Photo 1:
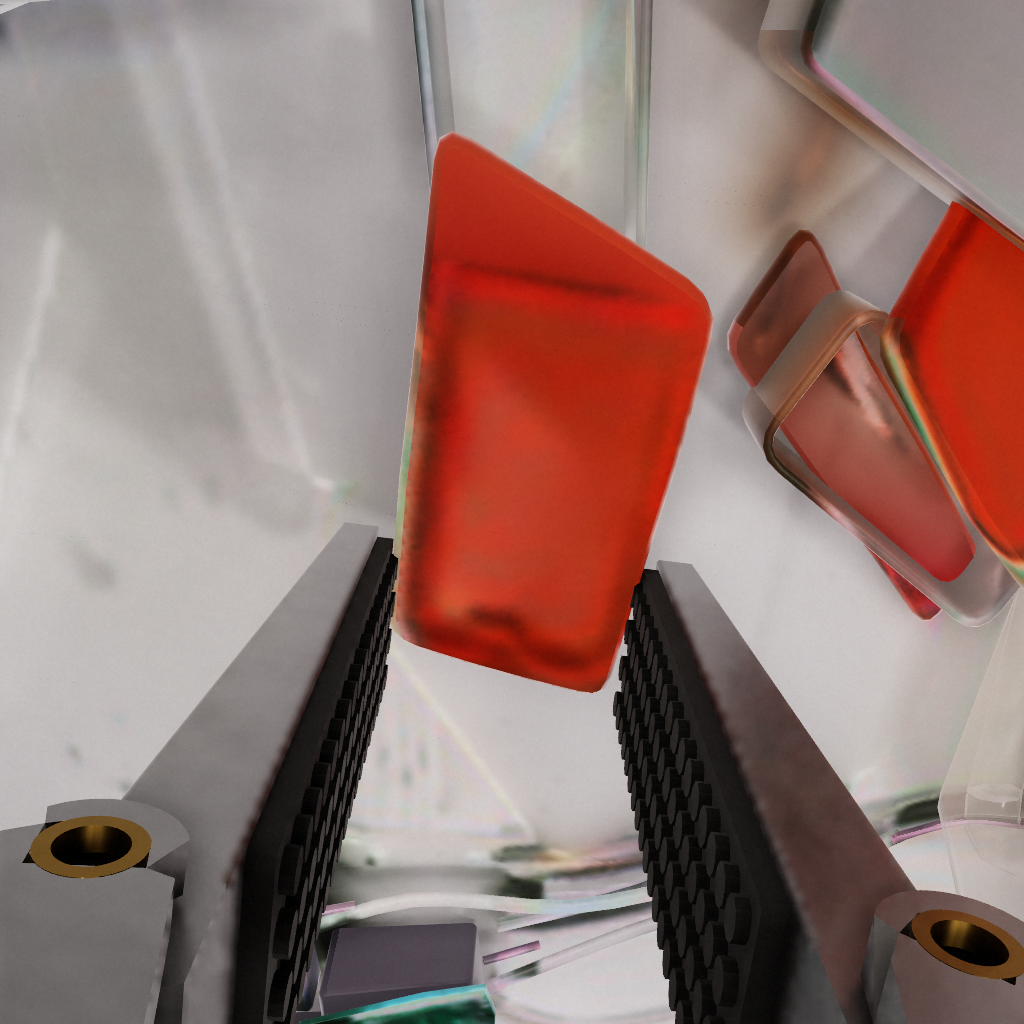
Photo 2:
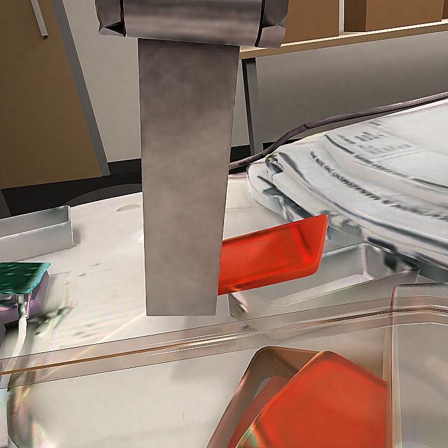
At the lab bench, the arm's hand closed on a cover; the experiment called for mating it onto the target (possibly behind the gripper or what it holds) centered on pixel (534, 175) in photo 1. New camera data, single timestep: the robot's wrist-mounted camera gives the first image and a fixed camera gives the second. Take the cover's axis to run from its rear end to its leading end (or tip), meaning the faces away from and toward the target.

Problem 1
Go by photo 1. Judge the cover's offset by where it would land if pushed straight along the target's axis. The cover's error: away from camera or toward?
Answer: Away from the camera.

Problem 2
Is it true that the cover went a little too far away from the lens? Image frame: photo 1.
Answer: Yes

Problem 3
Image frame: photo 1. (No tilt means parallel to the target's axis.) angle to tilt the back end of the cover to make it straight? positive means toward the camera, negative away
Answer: +7°

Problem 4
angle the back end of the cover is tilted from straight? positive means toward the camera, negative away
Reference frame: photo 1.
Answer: -7°
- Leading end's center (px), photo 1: (540, 441)
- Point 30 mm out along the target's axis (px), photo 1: (529, 234)
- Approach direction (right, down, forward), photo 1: [0.03, -0.44, 0.90]
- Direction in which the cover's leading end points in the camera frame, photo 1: [0.03, -0.54, 0.84]
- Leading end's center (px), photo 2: (250, 264)
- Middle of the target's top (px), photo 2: (319, 272)
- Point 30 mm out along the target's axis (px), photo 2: (318, 203)
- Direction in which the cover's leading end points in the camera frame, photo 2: [0.24, 0.85, 0.47]
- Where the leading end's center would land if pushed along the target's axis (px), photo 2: (253, 290)
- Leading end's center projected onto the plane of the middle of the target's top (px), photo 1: (541, 404)

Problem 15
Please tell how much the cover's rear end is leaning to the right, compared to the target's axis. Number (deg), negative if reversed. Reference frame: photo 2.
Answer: -6

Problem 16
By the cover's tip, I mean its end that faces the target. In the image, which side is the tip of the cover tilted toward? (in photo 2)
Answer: Right

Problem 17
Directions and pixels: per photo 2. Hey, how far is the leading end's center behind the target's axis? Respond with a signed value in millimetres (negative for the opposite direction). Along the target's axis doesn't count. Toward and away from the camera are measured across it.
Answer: -10

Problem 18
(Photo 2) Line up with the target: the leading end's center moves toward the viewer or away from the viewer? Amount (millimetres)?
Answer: Away, 10 mm
